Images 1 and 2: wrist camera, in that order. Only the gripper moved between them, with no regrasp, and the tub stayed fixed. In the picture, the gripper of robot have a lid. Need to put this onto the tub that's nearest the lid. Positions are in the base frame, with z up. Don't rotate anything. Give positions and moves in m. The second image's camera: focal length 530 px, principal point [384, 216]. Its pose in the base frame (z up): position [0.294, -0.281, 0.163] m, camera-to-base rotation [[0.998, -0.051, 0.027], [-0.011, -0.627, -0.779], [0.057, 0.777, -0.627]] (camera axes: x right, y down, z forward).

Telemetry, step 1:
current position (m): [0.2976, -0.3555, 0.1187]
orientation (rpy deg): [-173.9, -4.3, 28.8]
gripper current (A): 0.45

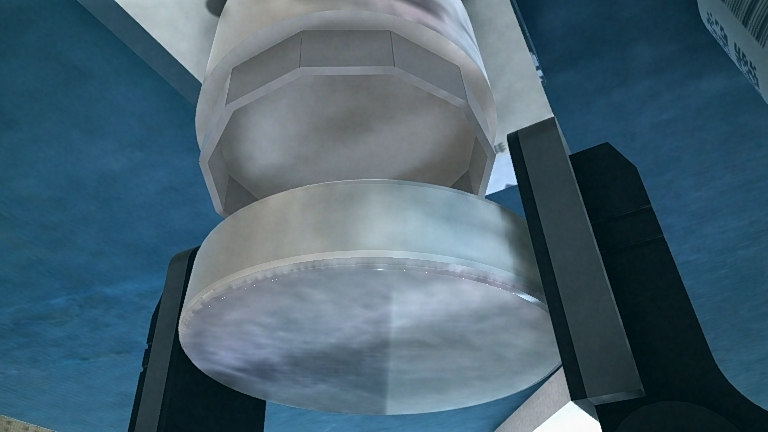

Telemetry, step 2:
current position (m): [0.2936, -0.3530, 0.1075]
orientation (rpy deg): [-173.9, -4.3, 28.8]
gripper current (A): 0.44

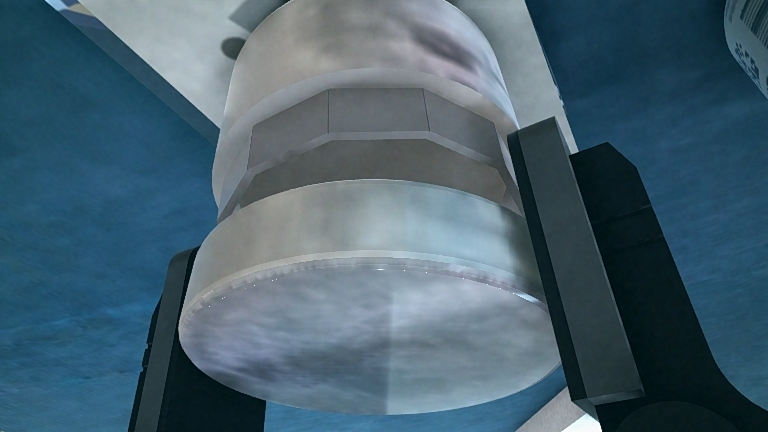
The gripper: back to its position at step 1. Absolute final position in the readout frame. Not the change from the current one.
[0.2976, -0.3555, 0.1187]

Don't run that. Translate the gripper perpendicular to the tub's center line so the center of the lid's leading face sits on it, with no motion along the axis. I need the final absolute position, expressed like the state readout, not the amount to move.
[0.2937, -0.3498, 0.1075]

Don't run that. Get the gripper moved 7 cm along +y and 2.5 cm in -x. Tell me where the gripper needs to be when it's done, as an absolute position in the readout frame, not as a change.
[0.2686, -0.2830, 0.1075]
